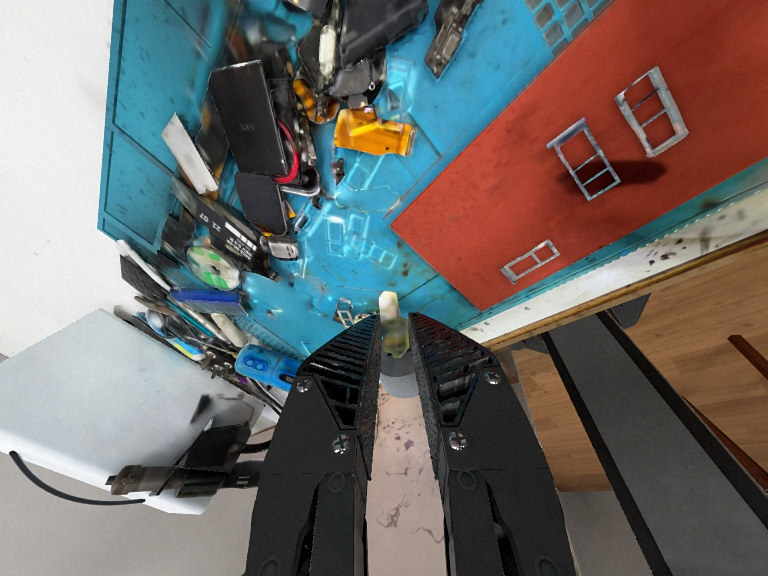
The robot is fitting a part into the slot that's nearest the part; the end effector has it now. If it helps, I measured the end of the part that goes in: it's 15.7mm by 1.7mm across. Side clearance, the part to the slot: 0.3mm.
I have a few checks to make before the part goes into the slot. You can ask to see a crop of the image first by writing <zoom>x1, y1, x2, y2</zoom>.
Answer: <zoom>330, 270, 440, 380</zoom>
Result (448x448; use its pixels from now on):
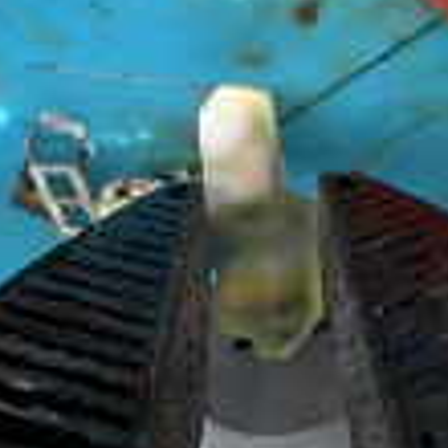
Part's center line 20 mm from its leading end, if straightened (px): [246, 260]
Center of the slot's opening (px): [282, 334]

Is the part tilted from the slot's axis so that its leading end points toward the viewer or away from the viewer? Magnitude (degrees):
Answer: 6 deg toward
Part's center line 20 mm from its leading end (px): [255, 247]
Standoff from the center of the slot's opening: 0.0010 m

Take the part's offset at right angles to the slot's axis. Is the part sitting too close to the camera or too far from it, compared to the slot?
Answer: Too close

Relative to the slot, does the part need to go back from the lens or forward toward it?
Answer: Back from the lens, 4.7 mm.

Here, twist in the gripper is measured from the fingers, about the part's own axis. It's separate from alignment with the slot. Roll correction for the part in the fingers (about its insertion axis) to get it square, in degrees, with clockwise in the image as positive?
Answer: 4°

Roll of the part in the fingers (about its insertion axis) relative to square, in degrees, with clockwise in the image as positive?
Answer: -4°
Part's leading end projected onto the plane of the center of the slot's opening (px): [281, 361]
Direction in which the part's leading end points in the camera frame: [0.20, 0.88, 0.43]
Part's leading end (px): [279, 357]

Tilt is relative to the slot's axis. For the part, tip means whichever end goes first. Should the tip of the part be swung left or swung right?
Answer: It should be swung right.

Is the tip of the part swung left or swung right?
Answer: It's swung left.
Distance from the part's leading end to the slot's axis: 0.0050 m
